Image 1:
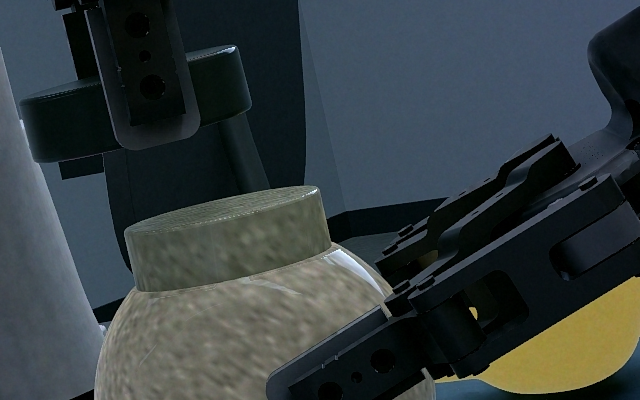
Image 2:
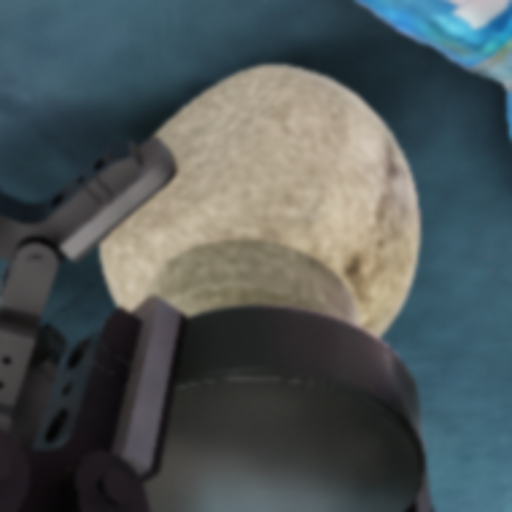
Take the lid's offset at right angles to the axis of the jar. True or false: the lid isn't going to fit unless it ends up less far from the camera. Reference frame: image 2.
False
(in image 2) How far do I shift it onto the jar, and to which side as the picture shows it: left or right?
7 mm to the left
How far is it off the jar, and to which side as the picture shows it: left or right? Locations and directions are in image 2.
7 mm to the right
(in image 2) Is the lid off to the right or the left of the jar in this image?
The right
